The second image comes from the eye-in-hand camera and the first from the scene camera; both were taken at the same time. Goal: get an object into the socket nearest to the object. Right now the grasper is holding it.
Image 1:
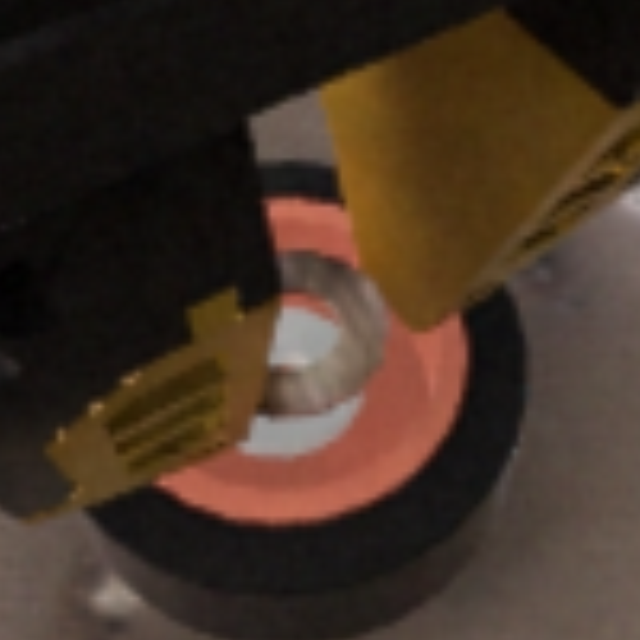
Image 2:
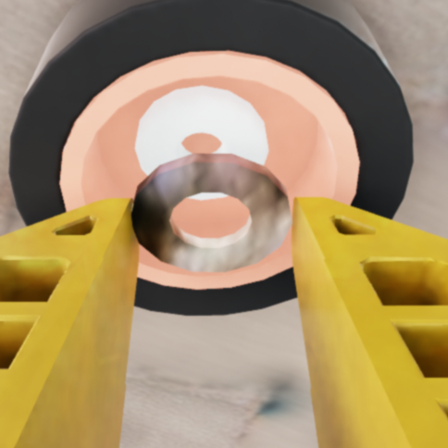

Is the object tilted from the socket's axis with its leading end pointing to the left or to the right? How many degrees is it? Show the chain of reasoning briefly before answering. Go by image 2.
Leading end at (210, 211)
10 mm back along its center line: (210, 262)
If it were straight, that would be at (211, 261)
The difference has a component of 0.9 px to the left
At about 6.65 px/mm, that's 0.9 / 6.65 = 0.1 mm
Its rear end leans asin(0.1 / 10) = 1° that way, so its leading end points to the right
Answer: 1° right
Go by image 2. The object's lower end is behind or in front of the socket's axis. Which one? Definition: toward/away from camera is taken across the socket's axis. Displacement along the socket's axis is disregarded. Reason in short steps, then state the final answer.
Image 2: leading end at (210, 211), socket at (206, 188)
Image 1: leading end at (292, 334), socket at (283, 342)
Let g be the gap along the axis, d the offset away from image 2's camera, and s the offset to the right in image 2
s ≈ 0.6 mm
In image 2 it looks 3.8 mm out along the axis: 0.69 g + 0.72 d = 3.8
In image 1 it looks 0.9 mm out along the axis: 0.58 g - 0.74 d + 0.34 s = 0.9
Solving: g = 3.6 mm, d = 1.9 mm
Answer: Behind
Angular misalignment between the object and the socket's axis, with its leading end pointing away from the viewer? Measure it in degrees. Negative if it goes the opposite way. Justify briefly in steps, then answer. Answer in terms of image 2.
If it were straight, the object would be seen about 46° from end-on
It's seen about 47° from end-on
Its rear end leans 47 - 46 = 1° away from the viewer, so its leading end points toward the viewer
Answer: -1
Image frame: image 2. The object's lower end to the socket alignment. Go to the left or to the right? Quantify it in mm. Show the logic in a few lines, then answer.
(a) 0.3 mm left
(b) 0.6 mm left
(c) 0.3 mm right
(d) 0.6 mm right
Leading end at (210, 211), socket at (206, 188)
Gap along the axis ≈ 3.6 mm
Pushed straight in, it lands at (210, 195)
Its miss has a component of 3.6 px to the right
Scale that way ≈ 5.88 px/mm
Offset = 3.6 / 5.88 = 0.6 mm
Answer: b
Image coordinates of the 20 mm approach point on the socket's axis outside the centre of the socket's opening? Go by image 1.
(272, 249)
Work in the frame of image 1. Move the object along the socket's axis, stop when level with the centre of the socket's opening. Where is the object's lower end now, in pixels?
(293, 350)
